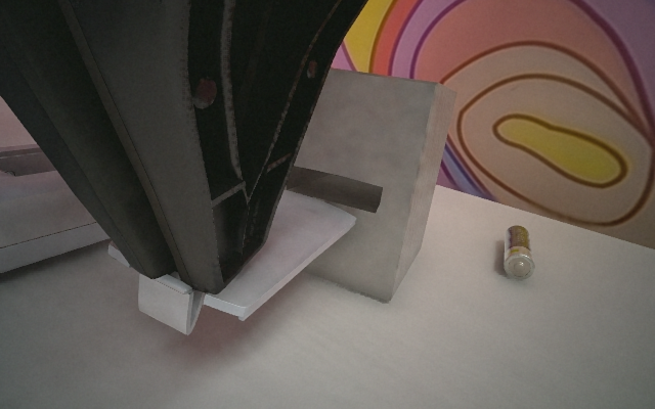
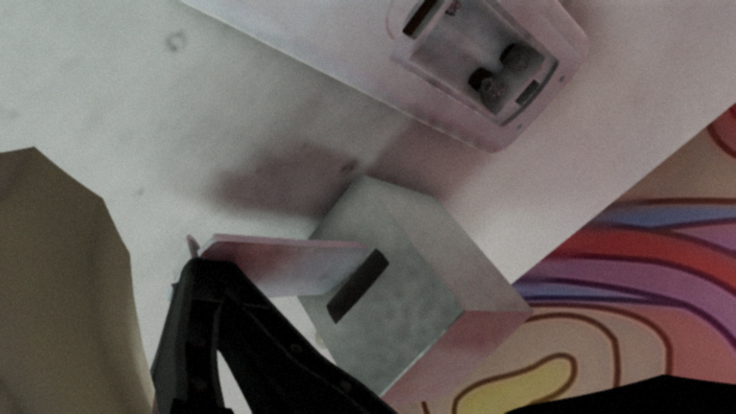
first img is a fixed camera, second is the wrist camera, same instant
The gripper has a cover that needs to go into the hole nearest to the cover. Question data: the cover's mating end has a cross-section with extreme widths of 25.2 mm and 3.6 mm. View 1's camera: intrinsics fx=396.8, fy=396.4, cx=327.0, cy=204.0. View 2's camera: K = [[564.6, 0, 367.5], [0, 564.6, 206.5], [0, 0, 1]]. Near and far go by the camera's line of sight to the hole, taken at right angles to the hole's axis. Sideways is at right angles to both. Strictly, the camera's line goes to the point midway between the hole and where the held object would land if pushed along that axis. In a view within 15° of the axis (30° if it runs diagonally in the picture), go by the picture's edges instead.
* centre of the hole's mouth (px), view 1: (331, 187)
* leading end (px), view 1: (318, 204)
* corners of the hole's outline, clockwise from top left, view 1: (287, 163), (383, 185), (377, 214), (284, 189)
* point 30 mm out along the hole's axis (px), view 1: (279, 210)
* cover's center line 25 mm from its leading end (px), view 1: (280, 224)
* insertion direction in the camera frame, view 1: [0.39, -0.20, 0.90]
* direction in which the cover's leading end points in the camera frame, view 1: [0.33, -0.18, 0.93]
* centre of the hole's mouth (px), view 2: (356, 286)
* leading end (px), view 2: (349, 269)
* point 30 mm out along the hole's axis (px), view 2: (290, 281)
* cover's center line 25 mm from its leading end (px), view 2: (294, 269)
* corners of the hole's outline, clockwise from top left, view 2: (377, 246), (390, 264), (336, 325), (324, 307)
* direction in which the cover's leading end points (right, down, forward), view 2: [0.63, 0.09, 0.77]
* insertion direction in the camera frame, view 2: [0.62, 0.15, 0.77]
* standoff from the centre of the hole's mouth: 1.6 mm
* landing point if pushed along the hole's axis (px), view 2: (352, 270)
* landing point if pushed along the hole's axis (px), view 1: (321, 203)
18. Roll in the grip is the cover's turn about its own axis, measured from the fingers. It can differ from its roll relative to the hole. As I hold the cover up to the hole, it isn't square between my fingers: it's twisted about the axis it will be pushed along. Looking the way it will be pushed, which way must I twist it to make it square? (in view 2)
Counterclockwise
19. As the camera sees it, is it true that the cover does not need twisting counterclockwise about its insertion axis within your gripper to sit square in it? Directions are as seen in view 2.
No
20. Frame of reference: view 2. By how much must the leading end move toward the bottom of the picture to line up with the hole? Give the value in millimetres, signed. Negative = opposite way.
+5.3
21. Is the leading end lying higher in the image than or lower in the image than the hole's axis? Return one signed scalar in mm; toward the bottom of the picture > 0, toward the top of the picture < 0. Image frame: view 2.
-5.3
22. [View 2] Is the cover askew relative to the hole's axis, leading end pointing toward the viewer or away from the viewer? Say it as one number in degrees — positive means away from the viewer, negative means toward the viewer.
-1
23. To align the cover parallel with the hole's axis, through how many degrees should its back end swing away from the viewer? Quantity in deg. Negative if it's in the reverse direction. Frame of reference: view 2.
-1
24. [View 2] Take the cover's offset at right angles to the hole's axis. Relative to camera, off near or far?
Far
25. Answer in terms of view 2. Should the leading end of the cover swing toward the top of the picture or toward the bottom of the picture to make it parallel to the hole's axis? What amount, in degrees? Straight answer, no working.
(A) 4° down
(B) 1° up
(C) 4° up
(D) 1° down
A
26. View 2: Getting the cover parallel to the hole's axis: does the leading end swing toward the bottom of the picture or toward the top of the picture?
down
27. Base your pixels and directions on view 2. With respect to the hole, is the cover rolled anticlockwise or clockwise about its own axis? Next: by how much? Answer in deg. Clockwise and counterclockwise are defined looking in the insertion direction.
clockwise, 6°
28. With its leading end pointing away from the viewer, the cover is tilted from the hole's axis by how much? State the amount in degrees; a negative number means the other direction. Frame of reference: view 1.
+4
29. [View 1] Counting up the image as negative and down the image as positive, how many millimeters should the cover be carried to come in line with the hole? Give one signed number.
-2.8 mm
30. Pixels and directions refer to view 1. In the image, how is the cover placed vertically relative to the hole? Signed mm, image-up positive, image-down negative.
-2.8 mm
